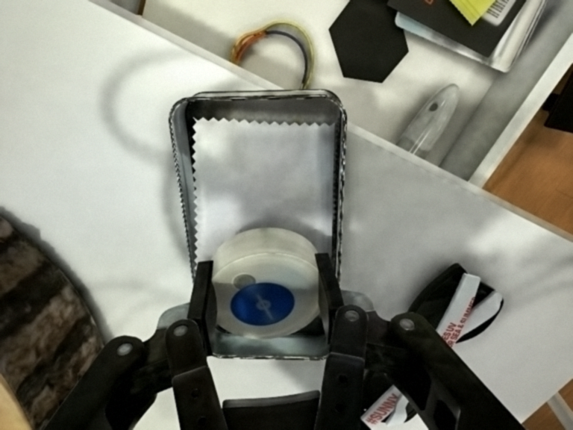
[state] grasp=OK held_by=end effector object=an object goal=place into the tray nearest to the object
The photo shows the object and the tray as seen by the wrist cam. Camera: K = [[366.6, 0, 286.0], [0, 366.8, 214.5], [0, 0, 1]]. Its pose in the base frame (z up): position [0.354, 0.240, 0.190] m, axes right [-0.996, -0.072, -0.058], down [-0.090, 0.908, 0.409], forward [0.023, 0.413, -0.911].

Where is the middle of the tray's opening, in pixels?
(263, 249)
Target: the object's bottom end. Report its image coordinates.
(265, 271)
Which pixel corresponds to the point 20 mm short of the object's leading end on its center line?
(267, 300)
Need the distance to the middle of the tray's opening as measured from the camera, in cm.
18.9 cm
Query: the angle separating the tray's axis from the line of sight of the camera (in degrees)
30°
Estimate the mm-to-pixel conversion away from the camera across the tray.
1.7
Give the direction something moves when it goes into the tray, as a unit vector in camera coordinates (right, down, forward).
[0.06, -0.41, 0.91]
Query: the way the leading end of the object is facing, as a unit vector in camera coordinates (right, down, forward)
[-0.10, -0.55, 0.83]
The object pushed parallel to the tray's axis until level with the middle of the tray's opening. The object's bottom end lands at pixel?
(267, 264)
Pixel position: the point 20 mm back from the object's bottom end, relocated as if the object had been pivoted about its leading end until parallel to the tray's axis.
(260, 295)
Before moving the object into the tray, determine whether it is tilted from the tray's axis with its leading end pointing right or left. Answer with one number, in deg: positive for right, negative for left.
-11
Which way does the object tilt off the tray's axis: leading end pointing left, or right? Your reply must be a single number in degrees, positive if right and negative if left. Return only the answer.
-11
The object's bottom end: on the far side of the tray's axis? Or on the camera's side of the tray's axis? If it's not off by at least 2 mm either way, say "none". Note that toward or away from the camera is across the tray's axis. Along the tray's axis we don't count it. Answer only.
far side
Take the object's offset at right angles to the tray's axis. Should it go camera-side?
Yes.
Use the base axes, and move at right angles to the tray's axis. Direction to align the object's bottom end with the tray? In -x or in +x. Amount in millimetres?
+x, 2.3 mm
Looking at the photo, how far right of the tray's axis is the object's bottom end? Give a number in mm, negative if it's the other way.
3.5
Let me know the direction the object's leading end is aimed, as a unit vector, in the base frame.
[0.17, -0.15, -0.97]
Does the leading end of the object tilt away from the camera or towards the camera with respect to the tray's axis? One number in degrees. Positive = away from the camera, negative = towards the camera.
-7
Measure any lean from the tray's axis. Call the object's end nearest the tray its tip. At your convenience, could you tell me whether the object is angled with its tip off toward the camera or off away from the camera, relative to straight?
Toward
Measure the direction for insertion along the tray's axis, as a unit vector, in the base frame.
[0.00, 0.00, -1.00]
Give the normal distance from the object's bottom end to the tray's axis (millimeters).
9.0 mm
